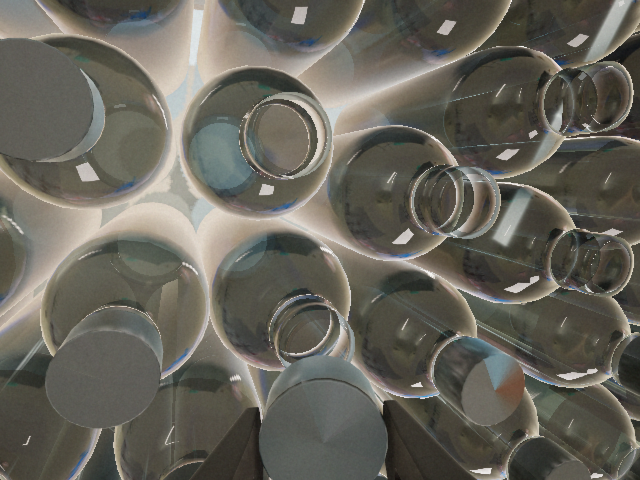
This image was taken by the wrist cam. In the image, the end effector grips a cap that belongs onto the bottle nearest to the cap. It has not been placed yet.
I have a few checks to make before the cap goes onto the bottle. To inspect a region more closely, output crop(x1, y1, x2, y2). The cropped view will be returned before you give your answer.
crop(190, 240, 420, 470)
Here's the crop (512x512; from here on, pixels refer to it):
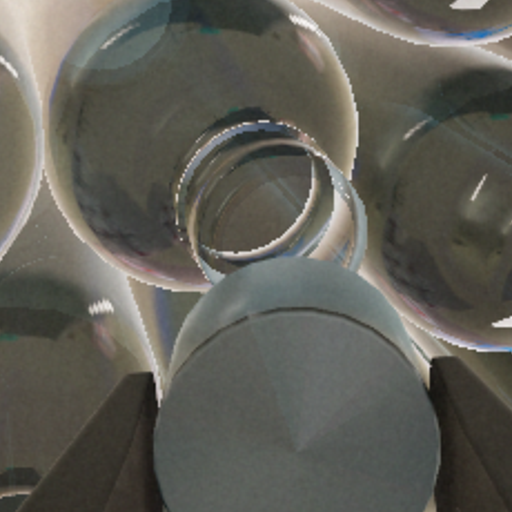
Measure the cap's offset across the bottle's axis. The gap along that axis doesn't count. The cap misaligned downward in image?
Yes
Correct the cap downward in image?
No
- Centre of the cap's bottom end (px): (293, 378)
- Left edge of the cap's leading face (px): (169, 383)
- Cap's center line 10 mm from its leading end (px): (295, 419)
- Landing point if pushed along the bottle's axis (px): (231, 272)
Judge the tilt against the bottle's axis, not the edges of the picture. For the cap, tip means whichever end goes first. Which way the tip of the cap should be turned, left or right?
It should be turned to the left.
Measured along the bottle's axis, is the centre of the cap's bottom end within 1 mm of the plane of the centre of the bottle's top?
No
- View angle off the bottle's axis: 28°
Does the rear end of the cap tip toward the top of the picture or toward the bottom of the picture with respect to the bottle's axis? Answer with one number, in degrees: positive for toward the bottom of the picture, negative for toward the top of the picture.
-7
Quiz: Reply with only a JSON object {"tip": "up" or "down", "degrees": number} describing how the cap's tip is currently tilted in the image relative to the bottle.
{"tip": "down", "degrees": 7}
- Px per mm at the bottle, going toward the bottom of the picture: 6.6
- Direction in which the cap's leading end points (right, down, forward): [-0.02, -0.04, 1.00]
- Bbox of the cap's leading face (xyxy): [170, 256, 415, 498]
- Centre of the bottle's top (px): (289, 243)
